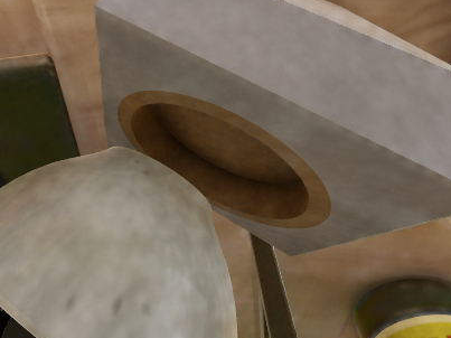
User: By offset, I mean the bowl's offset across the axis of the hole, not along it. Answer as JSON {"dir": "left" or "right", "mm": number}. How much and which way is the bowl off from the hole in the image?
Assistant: {"dir": "left", "mm": 16.8}

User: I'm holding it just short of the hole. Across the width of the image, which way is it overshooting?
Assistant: To the left.

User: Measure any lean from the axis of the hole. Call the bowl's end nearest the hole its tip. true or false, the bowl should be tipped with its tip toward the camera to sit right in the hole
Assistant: false

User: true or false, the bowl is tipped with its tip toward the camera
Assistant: true

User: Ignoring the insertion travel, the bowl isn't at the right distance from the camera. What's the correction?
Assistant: Move it farther from the camera.

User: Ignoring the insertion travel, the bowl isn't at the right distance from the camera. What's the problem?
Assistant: It's too close to the camera.

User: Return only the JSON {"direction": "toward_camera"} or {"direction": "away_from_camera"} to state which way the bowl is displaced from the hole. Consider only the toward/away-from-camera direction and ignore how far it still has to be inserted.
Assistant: {"direction": "toward_camera"}
